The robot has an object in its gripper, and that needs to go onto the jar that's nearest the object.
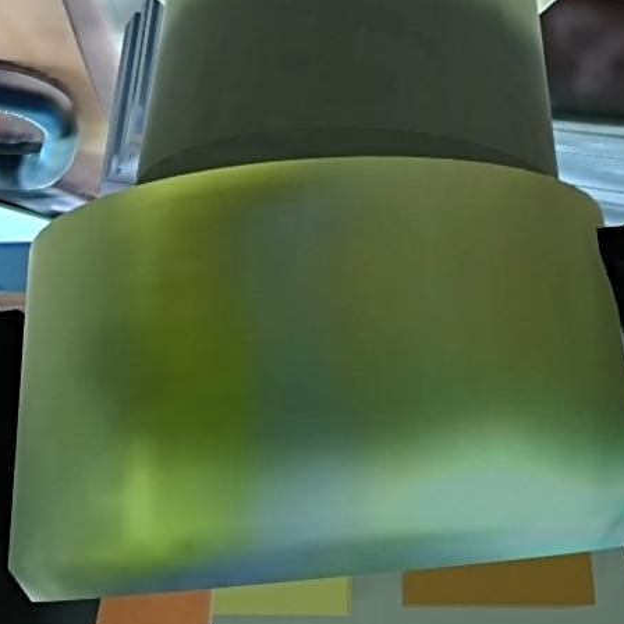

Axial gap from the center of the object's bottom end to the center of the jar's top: 5 mm
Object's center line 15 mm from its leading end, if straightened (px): [318, 449]
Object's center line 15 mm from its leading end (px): [335, 450]
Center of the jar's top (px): [348, 210]

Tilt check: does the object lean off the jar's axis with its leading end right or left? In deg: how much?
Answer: 4.9° left

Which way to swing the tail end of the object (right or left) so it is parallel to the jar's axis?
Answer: Left

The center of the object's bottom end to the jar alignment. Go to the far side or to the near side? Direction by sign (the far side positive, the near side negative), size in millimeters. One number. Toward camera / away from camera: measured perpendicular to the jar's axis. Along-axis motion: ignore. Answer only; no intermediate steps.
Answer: +5

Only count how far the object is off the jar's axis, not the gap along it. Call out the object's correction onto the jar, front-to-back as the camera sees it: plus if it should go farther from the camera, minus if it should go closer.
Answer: +5 mm
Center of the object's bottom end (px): [325, 251]

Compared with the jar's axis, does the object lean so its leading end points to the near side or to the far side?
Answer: Near side
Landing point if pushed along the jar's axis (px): [327, 191]
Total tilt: 5.7°
